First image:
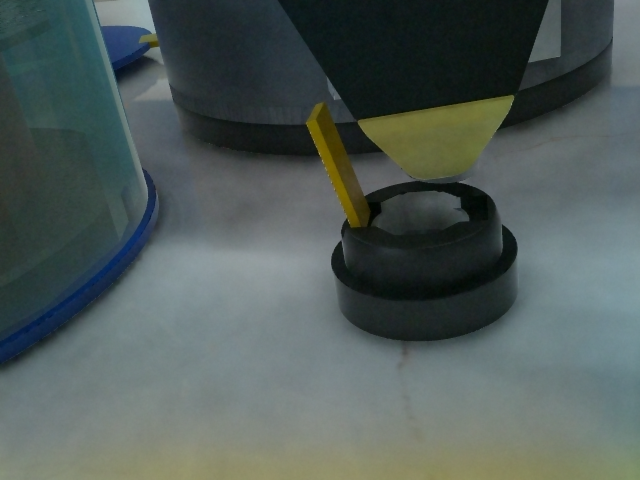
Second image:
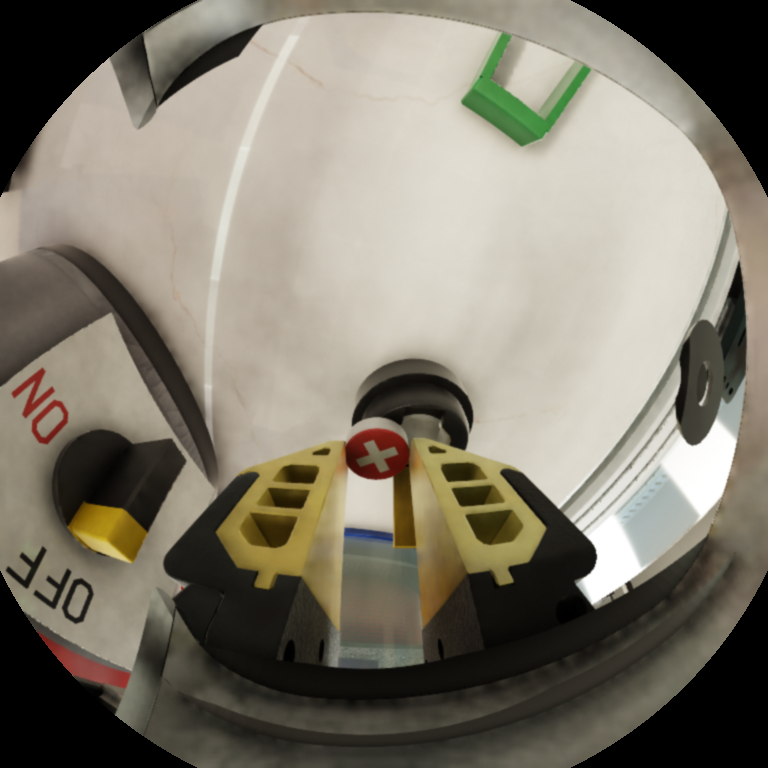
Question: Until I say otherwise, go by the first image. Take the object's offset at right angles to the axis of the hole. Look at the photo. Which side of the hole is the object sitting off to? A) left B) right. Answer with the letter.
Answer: B
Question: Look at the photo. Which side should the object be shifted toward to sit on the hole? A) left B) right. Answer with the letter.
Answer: A
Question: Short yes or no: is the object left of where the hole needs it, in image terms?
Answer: No
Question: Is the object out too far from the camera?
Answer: Yes
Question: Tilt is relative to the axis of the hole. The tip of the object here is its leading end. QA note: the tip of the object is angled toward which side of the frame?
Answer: Left
